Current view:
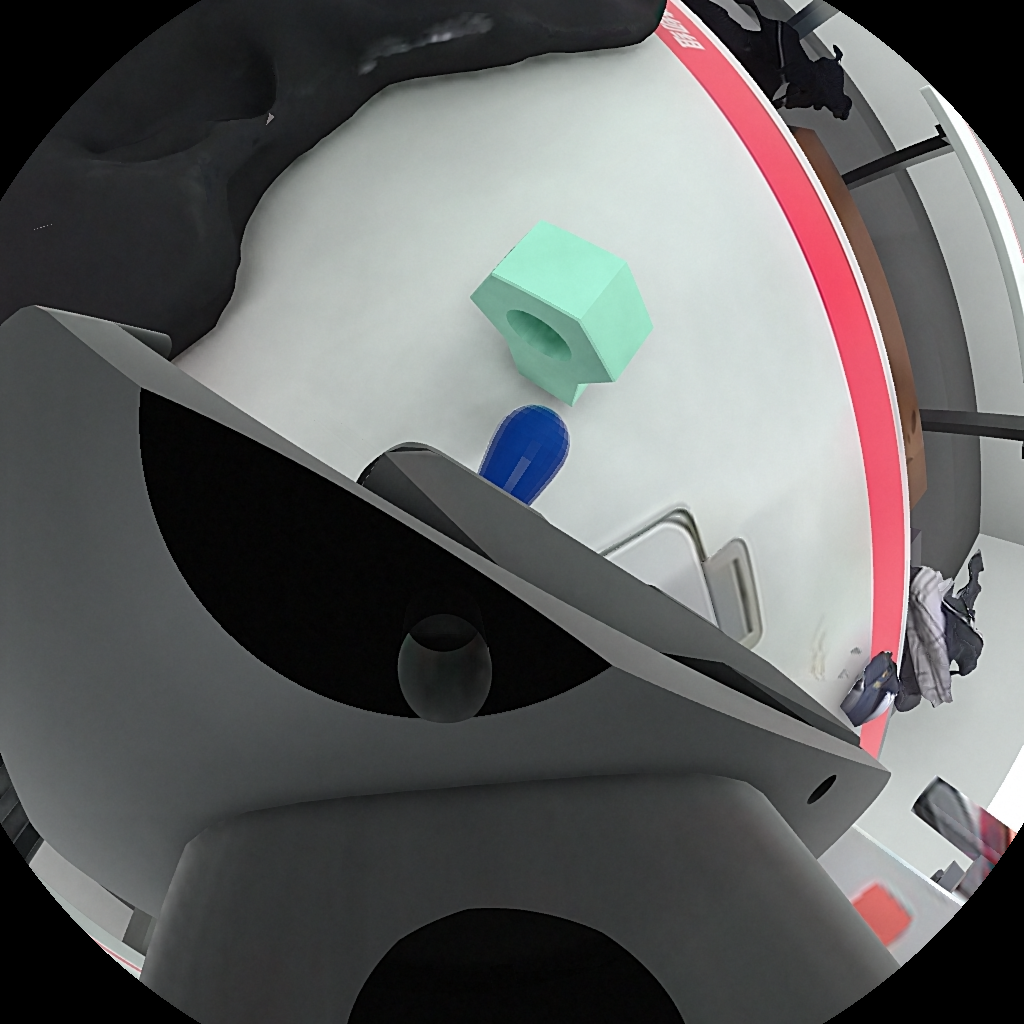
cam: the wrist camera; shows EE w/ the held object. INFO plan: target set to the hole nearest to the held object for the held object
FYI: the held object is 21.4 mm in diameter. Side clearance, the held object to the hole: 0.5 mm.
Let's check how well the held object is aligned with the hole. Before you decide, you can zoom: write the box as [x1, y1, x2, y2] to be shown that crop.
[400, 270, 700, 570]
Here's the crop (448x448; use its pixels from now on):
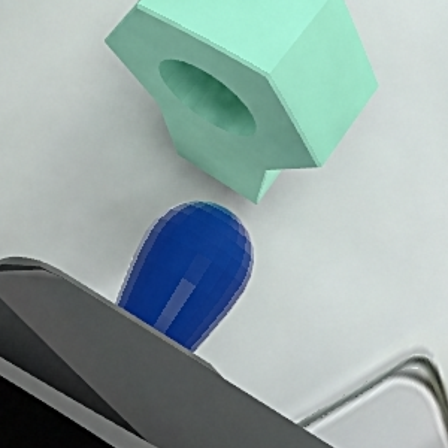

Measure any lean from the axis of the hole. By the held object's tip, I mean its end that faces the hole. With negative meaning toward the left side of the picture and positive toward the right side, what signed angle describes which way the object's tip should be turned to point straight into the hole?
+4.6°

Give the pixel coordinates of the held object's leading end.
(225, 210)

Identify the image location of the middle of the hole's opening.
(206, 98)

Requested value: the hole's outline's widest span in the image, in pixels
118

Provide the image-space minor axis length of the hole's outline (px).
40

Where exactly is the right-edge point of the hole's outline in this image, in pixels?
(254, 133)

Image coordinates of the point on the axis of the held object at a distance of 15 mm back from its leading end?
(185, 277)

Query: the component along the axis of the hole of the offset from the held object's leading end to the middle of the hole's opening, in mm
15.5

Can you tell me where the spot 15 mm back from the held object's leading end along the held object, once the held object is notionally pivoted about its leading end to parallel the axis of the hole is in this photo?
(179, 273)

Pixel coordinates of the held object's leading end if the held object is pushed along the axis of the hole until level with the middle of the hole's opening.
(271, 148)

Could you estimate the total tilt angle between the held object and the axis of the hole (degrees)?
4.6
